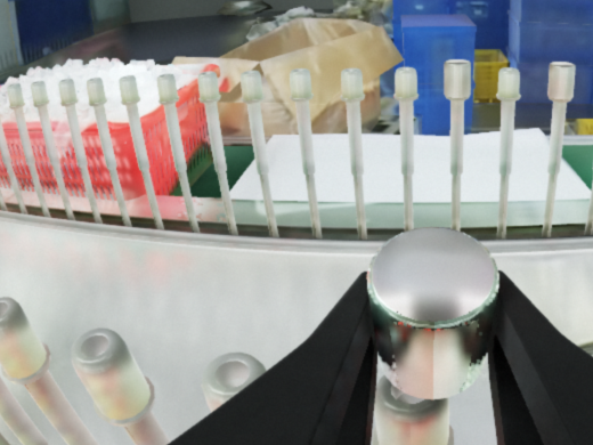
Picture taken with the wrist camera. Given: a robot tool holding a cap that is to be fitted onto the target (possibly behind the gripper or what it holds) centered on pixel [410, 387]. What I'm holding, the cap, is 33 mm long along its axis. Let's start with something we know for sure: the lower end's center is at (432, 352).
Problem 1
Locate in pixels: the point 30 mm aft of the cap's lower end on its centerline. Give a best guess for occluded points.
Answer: (433, 277)
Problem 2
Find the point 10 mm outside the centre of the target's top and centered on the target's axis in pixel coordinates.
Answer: (409, 364)
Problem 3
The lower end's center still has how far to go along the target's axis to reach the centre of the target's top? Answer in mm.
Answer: 15.5 mm
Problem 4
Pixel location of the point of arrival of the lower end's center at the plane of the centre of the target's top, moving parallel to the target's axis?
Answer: (432, 389)
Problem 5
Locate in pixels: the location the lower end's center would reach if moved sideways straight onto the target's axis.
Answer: (408, 350)
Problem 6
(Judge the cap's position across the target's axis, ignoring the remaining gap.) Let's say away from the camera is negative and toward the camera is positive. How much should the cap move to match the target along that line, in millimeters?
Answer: -0.7 mm
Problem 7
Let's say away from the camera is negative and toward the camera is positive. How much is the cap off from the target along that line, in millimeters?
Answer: +0.7 mm
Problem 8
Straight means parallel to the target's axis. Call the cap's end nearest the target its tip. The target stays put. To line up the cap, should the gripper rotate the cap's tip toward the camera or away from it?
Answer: Rotate the tip 12° toward the camera.
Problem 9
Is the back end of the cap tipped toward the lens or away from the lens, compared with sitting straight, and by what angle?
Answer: Toward the lens, 12°
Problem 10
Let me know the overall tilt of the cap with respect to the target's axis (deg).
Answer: 12°
